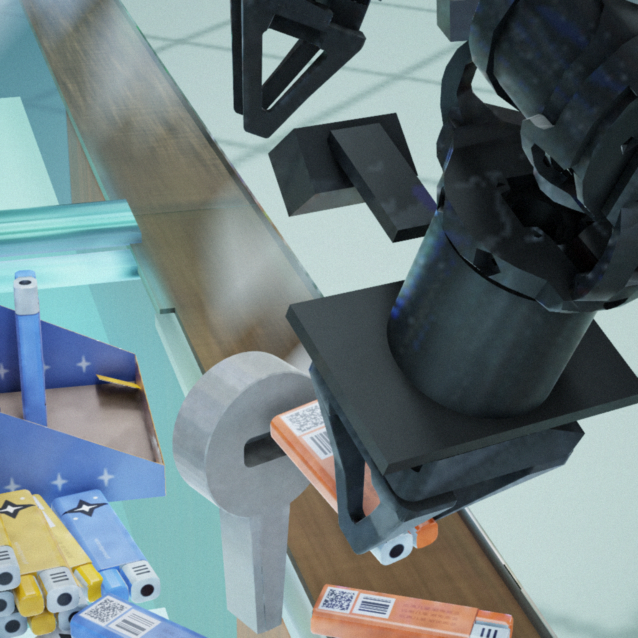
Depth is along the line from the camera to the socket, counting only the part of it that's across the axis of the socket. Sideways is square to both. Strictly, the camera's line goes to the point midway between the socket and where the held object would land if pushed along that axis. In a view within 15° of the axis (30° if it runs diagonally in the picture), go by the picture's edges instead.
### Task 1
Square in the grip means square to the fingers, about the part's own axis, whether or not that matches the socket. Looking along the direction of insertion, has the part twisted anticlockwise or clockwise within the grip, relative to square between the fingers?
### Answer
anticlockwise

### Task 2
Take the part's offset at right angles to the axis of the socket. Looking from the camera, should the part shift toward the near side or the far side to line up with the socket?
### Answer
Far side

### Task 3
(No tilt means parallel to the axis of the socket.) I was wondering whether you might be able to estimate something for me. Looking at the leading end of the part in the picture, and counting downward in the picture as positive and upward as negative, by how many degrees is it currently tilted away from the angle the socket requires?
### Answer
-11°

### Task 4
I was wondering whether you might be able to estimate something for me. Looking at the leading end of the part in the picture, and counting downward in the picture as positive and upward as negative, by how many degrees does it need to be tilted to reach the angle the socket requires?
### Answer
+11°

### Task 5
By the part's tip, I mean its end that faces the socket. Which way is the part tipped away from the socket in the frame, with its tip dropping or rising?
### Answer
rising

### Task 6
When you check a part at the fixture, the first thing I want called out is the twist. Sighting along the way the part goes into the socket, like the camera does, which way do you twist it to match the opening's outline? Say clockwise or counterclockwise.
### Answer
clockwise

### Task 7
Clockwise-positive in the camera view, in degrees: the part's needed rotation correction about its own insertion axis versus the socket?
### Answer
9°

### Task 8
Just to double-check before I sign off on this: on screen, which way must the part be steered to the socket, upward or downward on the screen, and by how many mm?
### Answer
Downward, 15.0 mm

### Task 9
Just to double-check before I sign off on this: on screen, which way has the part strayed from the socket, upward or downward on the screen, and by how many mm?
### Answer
Upward, 15.0 mm
